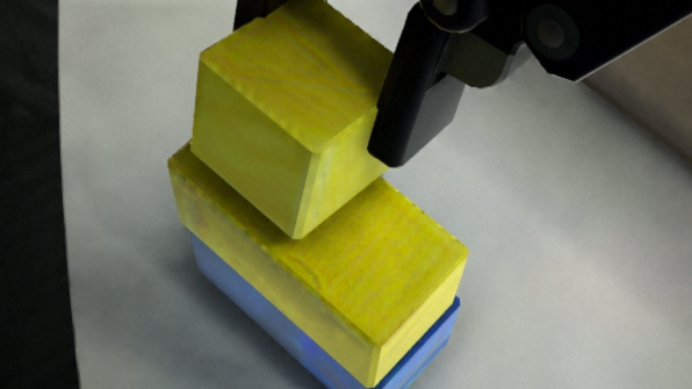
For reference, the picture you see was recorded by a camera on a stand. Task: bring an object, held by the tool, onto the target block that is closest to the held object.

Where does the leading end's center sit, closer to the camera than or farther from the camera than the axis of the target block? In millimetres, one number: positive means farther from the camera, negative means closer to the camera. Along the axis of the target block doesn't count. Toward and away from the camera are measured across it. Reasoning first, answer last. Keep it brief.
Leading end at [292, 158], target block at [315, 204]
Gap along the axis ≈ 5.7 mm
Pushed straight on, it lands at [292, 171]
Its miss has a component of 33.3 px farther from the camera
Scale that way ≈ 4.35 px/mm
Offset = 33.3 / 4.35 = 7.7 mm
Answer: +7.7
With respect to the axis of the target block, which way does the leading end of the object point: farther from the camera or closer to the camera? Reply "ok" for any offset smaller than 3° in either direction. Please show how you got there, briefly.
If it were straight, the object would be seen about 29° from end-on
It's seen about 40° from end-on
Its back end leans 40 - 29 = 11° farther from the camera, so its leading end points closer to the camera
Answer: closer
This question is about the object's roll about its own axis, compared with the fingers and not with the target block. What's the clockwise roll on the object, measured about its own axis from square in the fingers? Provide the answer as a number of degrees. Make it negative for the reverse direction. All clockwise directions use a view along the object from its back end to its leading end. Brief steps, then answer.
Across its leading end, its midline runs from [238, 114] to [347, 204]
Square in the fingers, that would run from [237, 115] to [349, 202]
So it's rolled about 2° clockwise
Answer: +2
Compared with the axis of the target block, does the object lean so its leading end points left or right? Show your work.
Leading end at [292, 158]
20 mm back along its center line: [306, 90]
If it were straight, that would be at [291, 105]
The difference has a component of 15.5 px right
At about 5.38 px/mm, that's 15.5 / 5.38 = 2.9 mm
Its back end leans asin(2.9 / 20) = 8° that way, so its leading end points left
Answer: left
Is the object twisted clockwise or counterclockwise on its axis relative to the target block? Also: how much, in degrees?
0°
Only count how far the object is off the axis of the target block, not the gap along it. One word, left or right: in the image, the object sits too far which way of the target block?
left
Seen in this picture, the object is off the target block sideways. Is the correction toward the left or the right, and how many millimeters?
Toward the right, 4.8 mm
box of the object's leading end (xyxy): [185, 80, 395, 244]
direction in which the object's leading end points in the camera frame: [-0.17, 0.59, 0.79]
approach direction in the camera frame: [-0.03, 0.44, 0.90]
